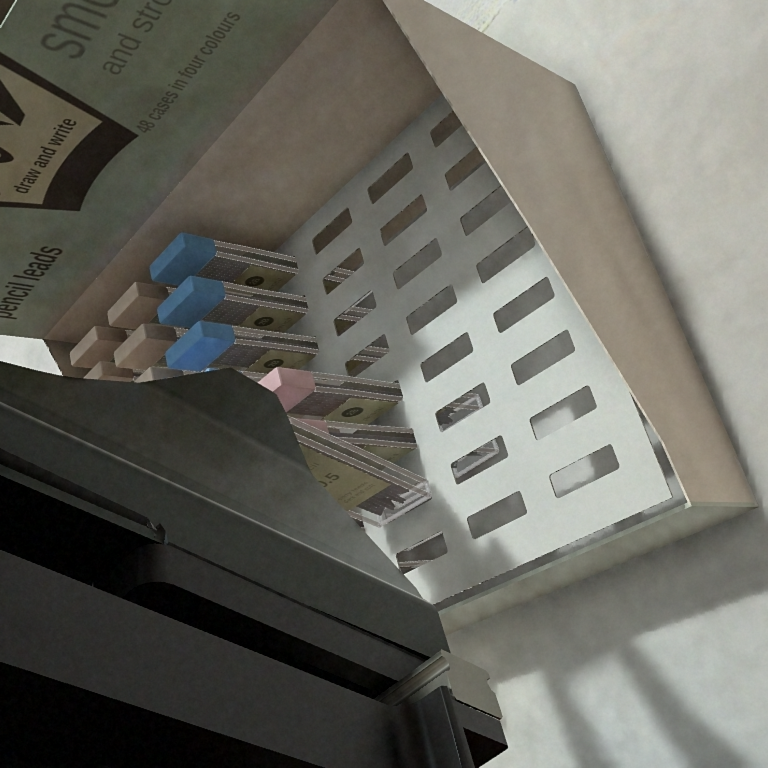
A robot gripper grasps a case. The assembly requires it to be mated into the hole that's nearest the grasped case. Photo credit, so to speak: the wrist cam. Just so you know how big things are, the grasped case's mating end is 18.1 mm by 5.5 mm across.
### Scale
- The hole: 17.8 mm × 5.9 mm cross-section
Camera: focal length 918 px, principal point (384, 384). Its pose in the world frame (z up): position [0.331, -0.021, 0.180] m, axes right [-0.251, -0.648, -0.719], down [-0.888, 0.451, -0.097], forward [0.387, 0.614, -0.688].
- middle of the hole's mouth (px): (406, 501)
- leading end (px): (404, 504)
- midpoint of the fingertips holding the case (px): (184, 405)
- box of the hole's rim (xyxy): [382, 478, 431, 523]
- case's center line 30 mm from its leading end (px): (323, 470)
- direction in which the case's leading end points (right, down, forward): [0.64, 0.35, 0.68]
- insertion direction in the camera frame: [0.72, 0.10, 0.69]
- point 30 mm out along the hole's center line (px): (316, 499)
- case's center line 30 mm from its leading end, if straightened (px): (312, 503)
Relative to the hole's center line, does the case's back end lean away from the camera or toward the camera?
toward
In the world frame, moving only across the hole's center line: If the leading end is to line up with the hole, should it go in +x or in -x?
+x
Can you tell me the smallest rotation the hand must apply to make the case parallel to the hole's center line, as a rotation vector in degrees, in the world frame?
[-10, -12, 0]
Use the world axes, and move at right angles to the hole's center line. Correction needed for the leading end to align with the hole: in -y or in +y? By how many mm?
+y, 2 mm
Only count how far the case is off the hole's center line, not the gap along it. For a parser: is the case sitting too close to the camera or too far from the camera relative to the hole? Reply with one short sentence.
It is too close to the camera.
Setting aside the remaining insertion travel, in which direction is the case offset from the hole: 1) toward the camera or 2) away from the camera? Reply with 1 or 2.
1
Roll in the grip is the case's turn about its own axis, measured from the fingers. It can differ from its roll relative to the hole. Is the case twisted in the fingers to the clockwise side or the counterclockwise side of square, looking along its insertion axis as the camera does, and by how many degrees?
the clockwise side, 9 degrees
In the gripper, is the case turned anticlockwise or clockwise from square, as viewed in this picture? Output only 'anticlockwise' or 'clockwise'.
clockwise
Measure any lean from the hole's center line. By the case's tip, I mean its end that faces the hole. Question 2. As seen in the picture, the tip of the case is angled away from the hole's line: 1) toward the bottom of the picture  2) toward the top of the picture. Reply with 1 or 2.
1
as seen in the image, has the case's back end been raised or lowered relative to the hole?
it's been raised.
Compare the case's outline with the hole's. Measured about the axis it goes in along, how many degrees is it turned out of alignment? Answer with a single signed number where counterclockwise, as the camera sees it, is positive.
+6 degrees
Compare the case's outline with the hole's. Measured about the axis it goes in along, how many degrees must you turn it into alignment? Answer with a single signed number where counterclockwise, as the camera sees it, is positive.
-6 degrees
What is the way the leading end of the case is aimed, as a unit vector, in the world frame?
[-0.21, 0.16, -0.96]
